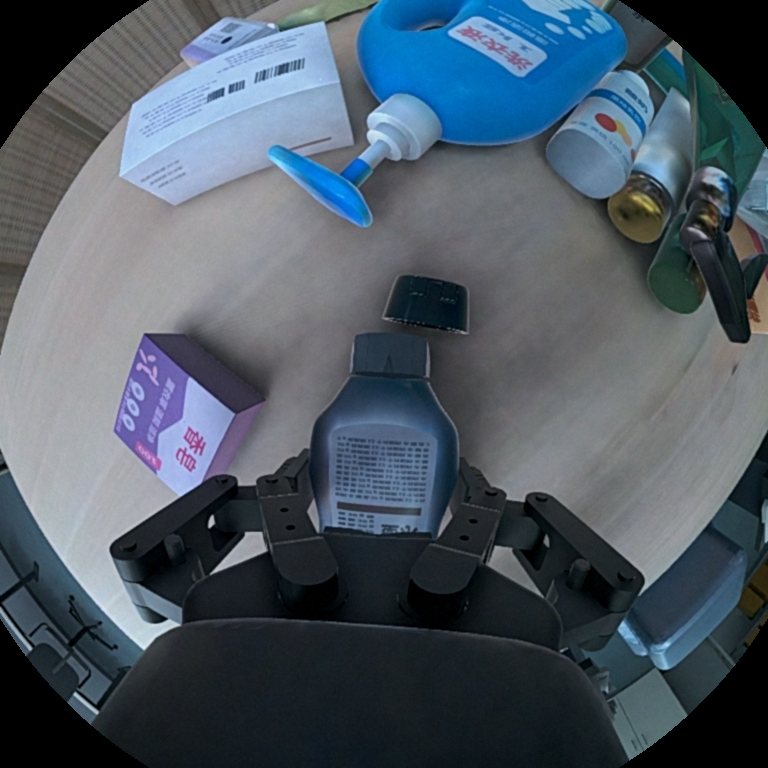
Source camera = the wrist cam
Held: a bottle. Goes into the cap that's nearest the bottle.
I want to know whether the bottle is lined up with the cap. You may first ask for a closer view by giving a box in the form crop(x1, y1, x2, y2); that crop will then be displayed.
crop(190, 300, 480, 590)
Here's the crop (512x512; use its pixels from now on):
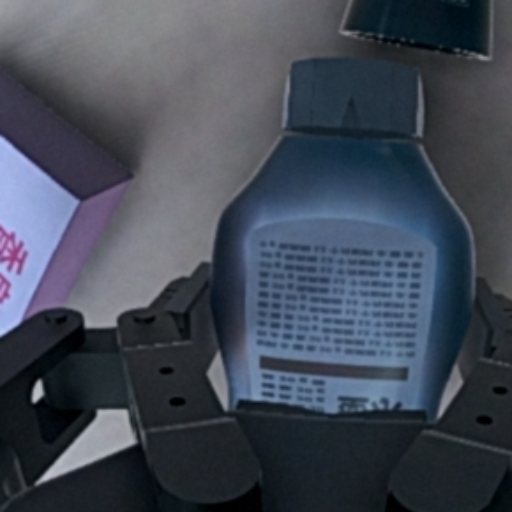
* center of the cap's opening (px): [414, 45]
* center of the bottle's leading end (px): [355, 71]
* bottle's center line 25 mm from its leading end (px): [349, 169]
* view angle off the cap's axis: 87°
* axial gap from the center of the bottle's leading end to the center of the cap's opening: 9.2 mm
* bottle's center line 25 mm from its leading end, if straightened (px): [339, 166]
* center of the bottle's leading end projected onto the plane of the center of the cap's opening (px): [361, 35]
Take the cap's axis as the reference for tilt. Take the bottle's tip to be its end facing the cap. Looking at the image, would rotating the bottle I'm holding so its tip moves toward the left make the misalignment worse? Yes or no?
Yes
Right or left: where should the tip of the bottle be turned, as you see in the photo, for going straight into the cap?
right
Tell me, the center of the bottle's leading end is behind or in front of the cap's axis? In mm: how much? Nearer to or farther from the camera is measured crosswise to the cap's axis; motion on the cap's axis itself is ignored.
Unclear from this view: probably between 8.0 mm in front and 21.0 mm behind. I'd look again from closer, or from another side.
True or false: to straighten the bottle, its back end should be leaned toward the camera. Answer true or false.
false
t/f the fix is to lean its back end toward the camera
false
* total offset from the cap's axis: 14.1 mm
